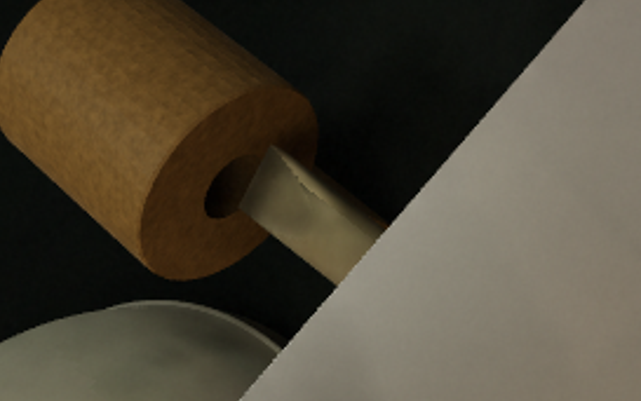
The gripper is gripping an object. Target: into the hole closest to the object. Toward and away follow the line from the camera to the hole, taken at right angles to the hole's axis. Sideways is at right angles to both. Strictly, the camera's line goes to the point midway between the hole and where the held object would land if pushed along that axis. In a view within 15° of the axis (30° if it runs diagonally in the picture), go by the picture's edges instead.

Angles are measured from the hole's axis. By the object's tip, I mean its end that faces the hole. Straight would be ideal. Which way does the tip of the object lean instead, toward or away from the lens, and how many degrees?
Away from the lens, 14°
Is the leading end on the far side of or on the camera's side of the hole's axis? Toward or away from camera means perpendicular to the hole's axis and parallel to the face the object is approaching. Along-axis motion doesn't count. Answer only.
Far side
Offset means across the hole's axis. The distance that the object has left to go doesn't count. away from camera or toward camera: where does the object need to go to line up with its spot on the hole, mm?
toward camera, 2 mm
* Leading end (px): (258, 176)
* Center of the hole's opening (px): (233, 186)
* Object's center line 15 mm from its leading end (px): (304, 213)
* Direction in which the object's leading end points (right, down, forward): [-0.62, -0.46, 0.63]
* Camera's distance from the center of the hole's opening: 22.9 cm
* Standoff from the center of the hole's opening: 1 mm
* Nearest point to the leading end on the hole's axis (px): (237, 190)
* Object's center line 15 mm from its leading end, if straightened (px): (313, 222)
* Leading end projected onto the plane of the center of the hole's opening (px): (254, 173)
